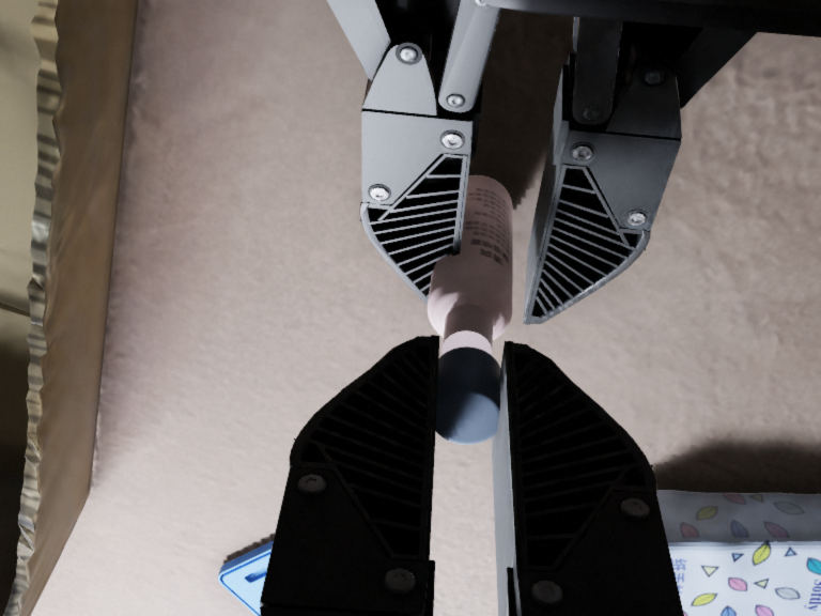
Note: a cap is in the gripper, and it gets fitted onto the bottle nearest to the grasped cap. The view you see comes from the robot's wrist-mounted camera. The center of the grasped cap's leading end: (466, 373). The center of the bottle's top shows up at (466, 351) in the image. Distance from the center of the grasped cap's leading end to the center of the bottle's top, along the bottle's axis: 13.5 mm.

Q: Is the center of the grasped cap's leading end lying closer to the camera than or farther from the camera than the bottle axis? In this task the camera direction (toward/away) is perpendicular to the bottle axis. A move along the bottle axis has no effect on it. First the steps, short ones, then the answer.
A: Leading end at (466, 373), bottle at (466, 351)
Gap along the axis ≈ 13.5 mm
Pushed straight on, it lands at (468, 337)
Its miss has a component of 13.8 px closer to the camera
Scale that way ≈ 3.58 px/mm
Offset = 13.8 / 3.58 = 3.9 mm
Final answer: Closer
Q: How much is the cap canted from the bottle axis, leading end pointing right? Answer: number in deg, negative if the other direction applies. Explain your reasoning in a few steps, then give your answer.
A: Leading end at (466, 373)
10 mm back along its center line: (466, 402)
If it were straight, that would be at (464, 403)
The difference has a component of 1.6 px right
At about 4.86 px/mm, that's 1.6 / 4.86 = 0.3 mm
Its back end leans asin(0.3 / 10) = 2° that way, so its leading end points left
Final answer: -2
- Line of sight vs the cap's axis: 36°
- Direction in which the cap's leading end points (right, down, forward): [0.05, -0.54, 0.84]
